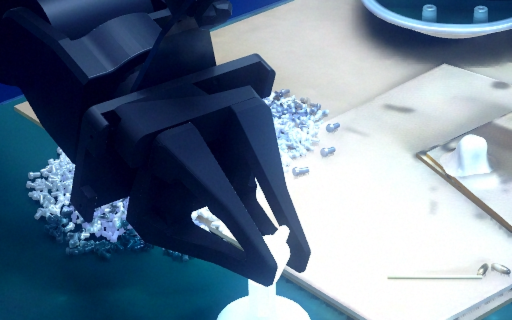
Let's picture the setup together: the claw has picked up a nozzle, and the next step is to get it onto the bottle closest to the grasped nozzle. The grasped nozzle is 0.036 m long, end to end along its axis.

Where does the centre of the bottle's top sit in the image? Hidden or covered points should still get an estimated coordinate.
(262, 278)

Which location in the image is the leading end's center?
(261, 270)

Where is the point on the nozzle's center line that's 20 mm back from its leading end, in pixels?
(275, 248)

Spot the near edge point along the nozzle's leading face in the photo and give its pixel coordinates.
(259, 285)

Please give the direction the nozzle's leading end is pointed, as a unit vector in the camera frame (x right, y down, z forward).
[-0.31, 0.56, 0.76]

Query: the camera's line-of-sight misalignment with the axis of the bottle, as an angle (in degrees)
57

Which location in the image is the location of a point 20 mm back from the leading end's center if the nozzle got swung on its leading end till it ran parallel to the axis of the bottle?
(261, 233)

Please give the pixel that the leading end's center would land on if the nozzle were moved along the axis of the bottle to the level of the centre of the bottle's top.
(262, 278)

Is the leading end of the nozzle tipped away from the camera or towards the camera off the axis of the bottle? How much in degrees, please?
25 degrees away
